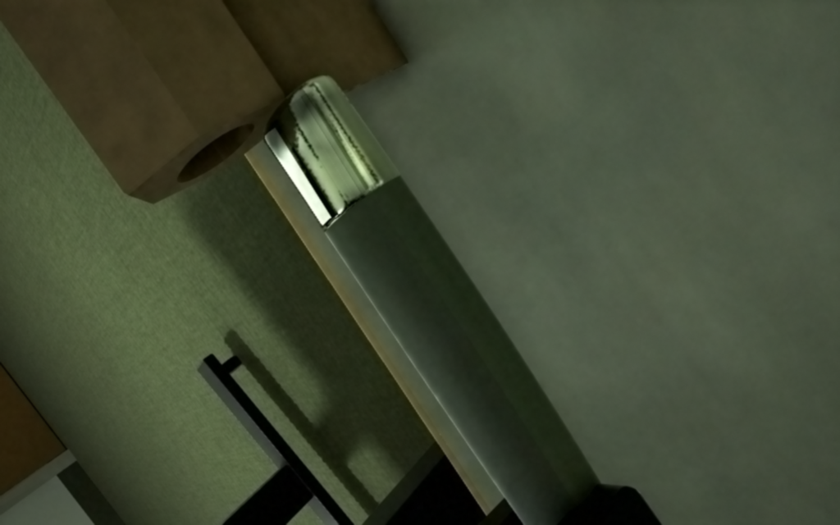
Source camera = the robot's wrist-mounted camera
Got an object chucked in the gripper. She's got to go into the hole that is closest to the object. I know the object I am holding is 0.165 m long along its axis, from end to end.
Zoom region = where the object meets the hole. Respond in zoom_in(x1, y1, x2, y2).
zoom_in(10, 0, 520, 510)
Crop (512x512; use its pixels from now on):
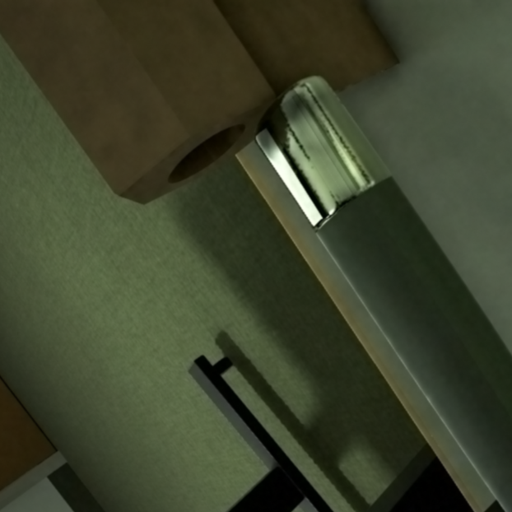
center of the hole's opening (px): [206, 154]
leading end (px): [284, 104]
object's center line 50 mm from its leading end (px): [483, 402]
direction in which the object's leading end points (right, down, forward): [-0.56, -0.83, -0.01]
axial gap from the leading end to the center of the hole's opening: 1 mm
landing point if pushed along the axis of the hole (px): [280, 99]
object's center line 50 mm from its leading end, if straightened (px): [478, 394]
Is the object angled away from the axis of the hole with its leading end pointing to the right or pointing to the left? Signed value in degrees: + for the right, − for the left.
0
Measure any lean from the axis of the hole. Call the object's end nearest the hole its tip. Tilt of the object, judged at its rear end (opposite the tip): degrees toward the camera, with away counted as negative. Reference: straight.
5°
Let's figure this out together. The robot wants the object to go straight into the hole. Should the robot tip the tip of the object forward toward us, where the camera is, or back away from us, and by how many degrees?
Forward toward us, 5 degrees.
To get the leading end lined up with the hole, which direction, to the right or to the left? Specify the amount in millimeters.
left, 13 mm
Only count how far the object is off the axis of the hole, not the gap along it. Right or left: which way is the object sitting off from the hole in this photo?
right
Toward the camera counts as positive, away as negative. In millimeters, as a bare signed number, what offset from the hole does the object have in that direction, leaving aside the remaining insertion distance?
4
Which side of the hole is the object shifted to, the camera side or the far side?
The camera side, 4 mm.
